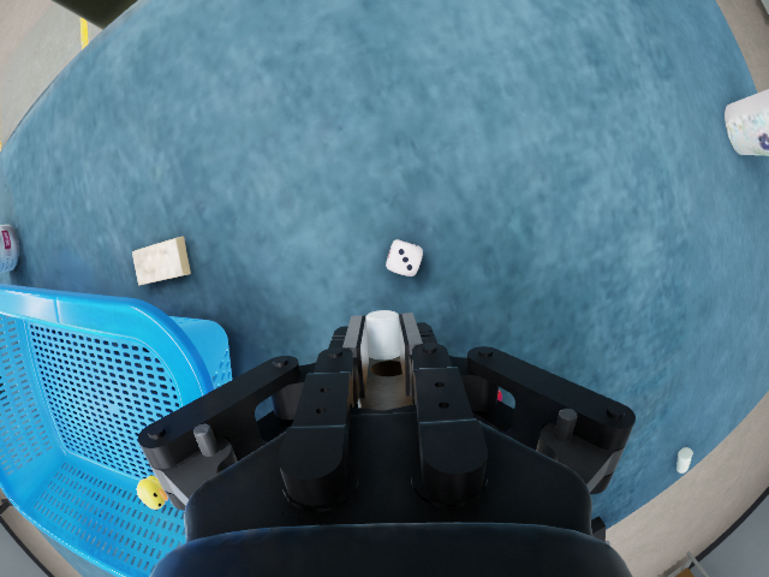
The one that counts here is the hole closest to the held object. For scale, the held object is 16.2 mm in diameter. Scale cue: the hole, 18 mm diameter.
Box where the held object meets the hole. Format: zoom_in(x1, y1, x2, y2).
zoom_in(350, 270, 480, 400)
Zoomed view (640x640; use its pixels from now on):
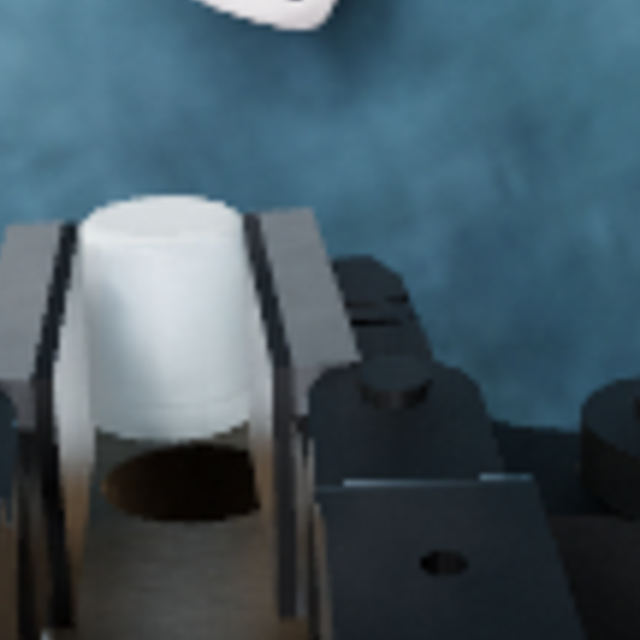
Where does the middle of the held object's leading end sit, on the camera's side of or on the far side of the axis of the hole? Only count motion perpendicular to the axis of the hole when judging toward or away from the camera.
camera's side
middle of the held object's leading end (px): (170, 406)
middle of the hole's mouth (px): (195, 482)
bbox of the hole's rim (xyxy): [102, 445, 287, 523]
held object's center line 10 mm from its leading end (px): (166, 307)
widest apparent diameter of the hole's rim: 186 px
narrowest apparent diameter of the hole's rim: 78 px
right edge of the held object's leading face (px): (257, 402)
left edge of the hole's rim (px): (101, 486)
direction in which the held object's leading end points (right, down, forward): [0.04, 0.98, 0.21]
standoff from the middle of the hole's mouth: 9 mm
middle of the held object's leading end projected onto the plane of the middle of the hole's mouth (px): (175, 493)
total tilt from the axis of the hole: 1°
